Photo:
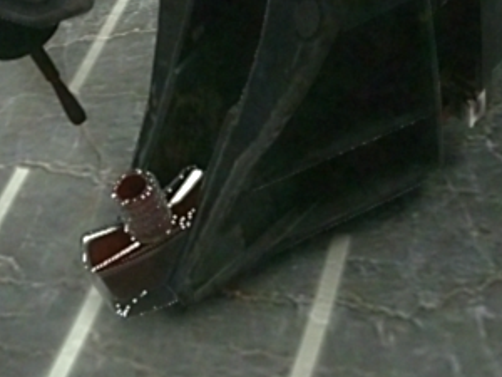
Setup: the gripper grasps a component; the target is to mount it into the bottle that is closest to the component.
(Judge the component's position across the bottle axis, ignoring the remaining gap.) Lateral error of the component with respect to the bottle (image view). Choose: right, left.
Left
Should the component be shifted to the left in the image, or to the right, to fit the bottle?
It should be shifted to the right.
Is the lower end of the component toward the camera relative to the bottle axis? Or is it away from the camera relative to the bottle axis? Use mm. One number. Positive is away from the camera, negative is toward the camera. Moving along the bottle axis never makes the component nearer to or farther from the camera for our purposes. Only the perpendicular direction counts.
2.2
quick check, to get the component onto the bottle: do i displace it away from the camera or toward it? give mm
toward the camera, 2.2 mm
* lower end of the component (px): (80, 120)
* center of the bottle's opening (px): (131, 186)
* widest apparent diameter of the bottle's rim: 32 px
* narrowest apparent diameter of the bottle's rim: 23 px
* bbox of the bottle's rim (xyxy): [116, 173, 146, 199]
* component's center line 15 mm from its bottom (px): (48, 70)
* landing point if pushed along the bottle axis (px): (118, 185)
